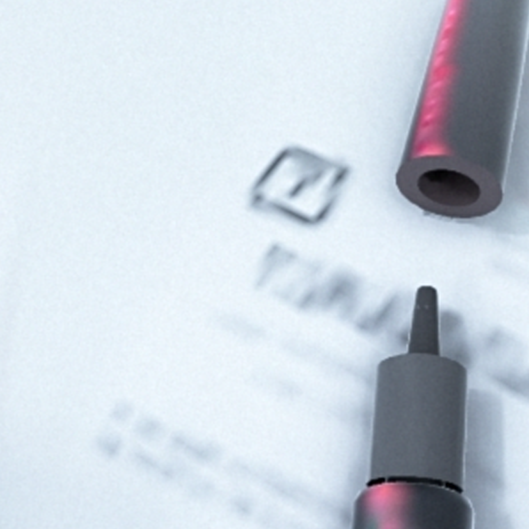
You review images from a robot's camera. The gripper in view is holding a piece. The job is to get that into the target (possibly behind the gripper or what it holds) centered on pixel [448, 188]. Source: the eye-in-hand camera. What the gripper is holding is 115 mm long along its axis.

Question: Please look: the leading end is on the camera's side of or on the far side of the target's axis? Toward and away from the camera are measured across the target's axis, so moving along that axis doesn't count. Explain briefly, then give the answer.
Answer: Leading end at (427, 289), target at (448, 188)
Gap along the axis ≈ 15.6 mm
Pushed straight in, it lands at (447, 196)
Its miss has a component of 8.1 px away from the camera
Scale that way ≈ 3.86 px/mm
Offset = 8.1 / 3.86 = 2.1 mm
Answer: far side

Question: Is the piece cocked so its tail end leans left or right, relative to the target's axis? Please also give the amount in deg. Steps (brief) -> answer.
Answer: Leading end at (427, 289)
20 mm back along its center line: (418, 429)
If it were straight, that would be at (396, 430)
The difference has a component of 21.6 px right
At about 8.05 px/mm, that's 21.6 / 8.05 = 2.7 mm
Its tail end leans asin(2.7 / 20) = 8° that way, so its leading end points left
Answer: 8° right

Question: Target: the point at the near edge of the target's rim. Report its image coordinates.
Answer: (452, 170)

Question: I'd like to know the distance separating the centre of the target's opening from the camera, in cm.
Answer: 9.3 cm
